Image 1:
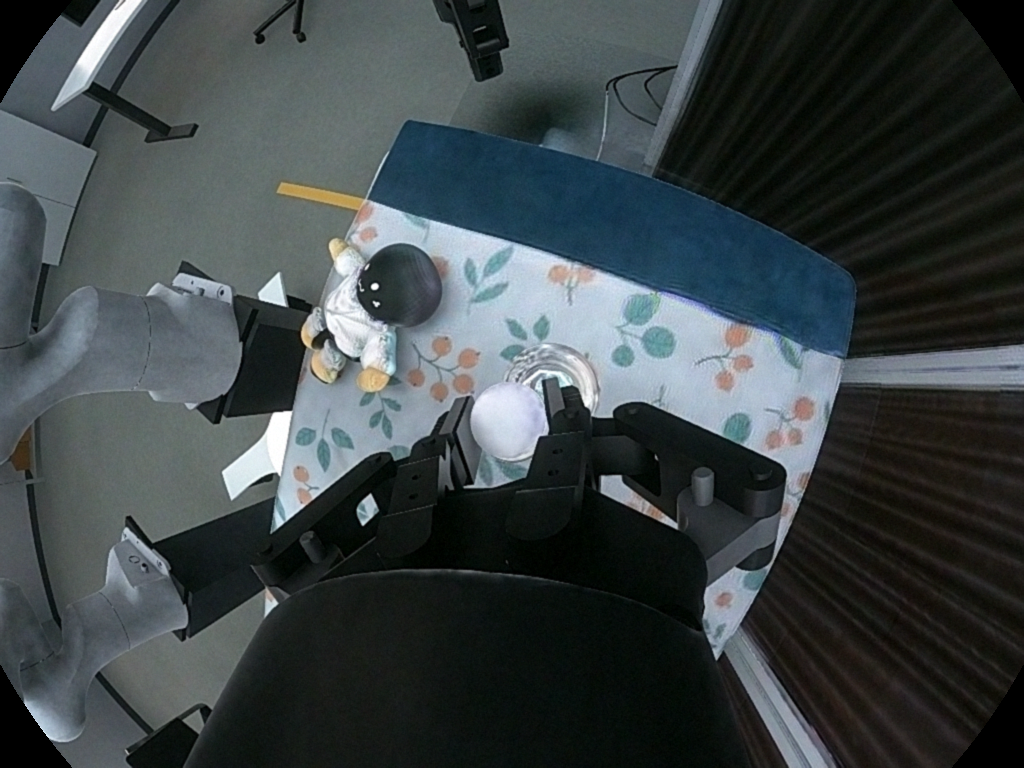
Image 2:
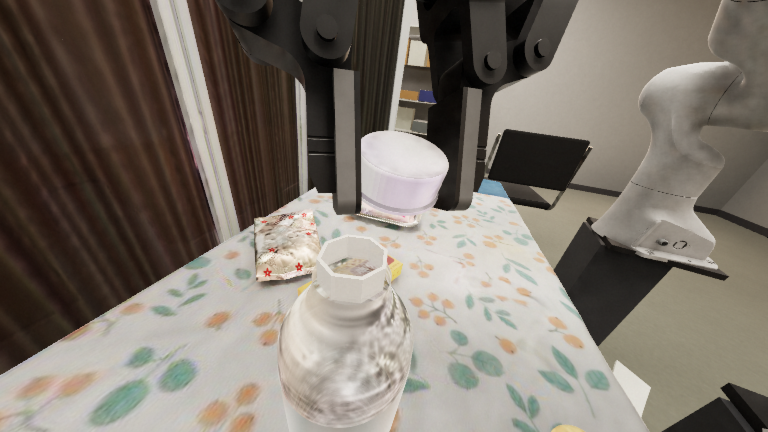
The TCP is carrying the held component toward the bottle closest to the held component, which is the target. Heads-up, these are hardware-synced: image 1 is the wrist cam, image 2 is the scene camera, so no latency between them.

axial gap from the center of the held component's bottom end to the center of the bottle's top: 23.2 mm
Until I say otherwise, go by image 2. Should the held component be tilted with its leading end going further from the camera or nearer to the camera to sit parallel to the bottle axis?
nearer
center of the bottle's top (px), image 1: [546, 396]
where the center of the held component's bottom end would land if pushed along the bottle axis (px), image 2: [386, 238]
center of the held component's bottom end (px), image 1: [513, 425]
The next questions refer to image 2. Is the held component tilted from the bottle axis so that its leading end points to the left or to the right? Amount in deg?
left, 4°
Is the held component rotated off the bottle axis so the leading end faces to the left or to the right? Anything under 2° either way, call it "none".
left
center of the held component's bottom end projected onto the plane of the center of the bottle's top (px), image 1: [519, 419]
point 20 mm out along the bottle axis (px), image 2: [357, 204]
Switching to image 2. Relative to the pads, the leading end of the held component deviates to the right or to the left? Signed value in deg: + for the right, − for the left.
0
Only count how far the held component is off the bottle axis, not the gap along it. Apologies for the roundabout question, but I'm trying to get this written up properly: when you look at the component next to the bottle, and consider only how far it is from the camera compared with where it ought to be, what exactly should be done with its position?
Move it closer to the camera
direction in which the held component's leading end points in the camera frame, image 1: [0.17, 0.26, 0.95]
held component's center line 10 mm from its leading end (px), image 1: [509, 421]
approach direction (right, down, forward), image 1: [0.12, -0.01, 0.99]
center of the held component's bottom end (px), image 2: [394, 185]
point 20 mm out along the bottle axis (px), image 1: [545, 398]
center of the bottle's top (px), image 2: [353, 254]
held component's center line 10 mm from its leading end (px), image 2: [401, 161]
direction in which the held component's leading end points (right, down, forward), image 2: [-0.18, 0.71, 0.68]
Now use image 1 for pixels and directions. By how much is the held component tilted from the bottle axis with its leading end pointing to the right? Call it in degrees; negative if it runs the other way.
3
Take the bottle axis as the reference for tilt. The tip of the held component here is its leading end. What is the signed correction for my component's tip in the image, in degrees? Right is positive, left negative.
-3°
